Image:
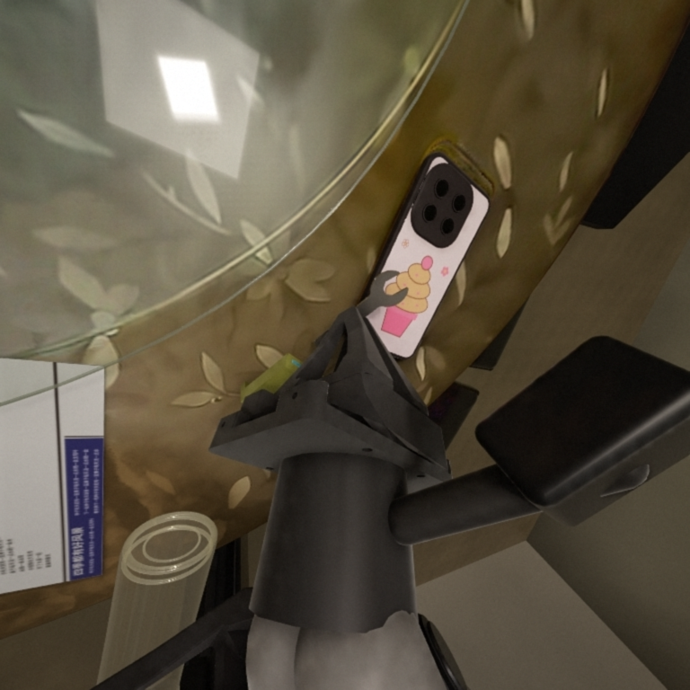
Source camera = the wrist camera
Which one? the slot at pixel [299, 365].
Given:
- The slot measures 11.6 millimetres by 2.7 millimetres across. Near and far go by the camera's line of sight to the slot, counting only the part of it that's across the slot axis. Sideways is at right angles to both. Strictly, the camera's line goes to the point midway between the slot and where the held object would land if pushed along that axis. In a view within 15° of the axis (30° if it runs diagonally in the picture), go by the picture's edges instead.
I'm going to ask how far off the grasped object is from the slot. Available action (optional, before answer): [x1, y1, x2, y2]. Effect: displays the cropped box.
[260, 300, 360, 400]
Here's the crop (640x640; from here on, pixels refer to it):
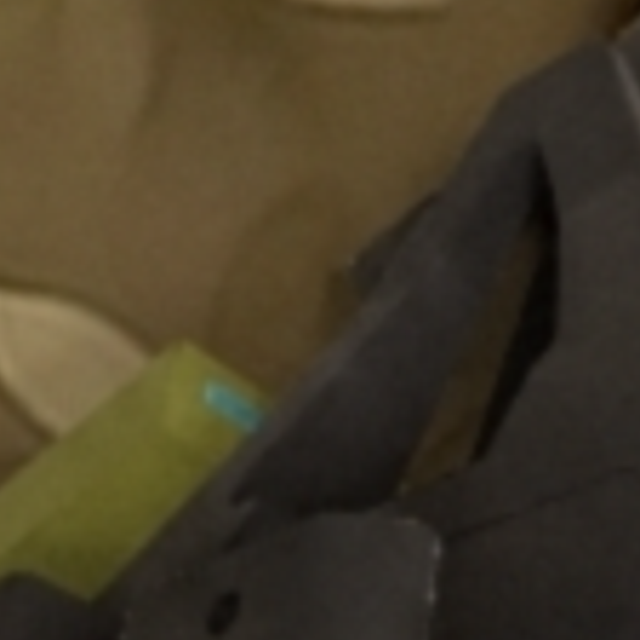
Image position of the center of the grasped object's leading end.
(363, 296)
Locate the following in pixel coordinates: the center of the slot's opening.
(251, 418)
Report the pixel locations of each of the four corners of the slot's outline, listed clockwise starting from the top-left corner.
(213, 384), (290, 435), (288, 452), (210, 401)
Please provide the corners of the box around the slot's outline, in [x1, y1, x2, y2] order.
[210, 384, 290, 452]
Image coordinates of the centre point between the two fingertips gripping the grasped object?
(597, 102)
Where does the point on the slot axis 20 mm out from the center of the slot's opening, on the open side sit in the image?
(370, 327)
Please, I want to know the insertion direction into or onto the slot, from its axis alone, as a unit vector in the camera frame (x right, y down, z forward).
[-0.73, 0.53, 0.43]
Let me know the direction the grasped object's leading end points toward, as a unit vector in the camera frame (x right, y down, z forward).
[-0.76, 0.57, 0.32]
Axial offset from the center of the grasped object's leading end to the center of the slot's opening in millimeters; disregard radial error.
14 mm
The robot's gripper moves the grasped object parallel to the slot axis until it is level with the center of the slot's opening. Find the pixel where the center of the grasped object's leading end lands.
(283, 359)
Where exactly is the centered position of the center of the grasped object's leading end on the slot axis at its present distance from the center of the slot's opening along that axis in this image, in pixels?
(335, 354)
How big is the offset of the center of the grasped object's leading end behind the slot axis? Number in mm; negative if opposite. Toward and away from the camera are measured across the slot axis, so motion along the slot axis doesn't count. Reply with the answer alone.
+12
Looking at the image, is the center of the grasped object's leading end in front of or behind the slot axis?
Behind
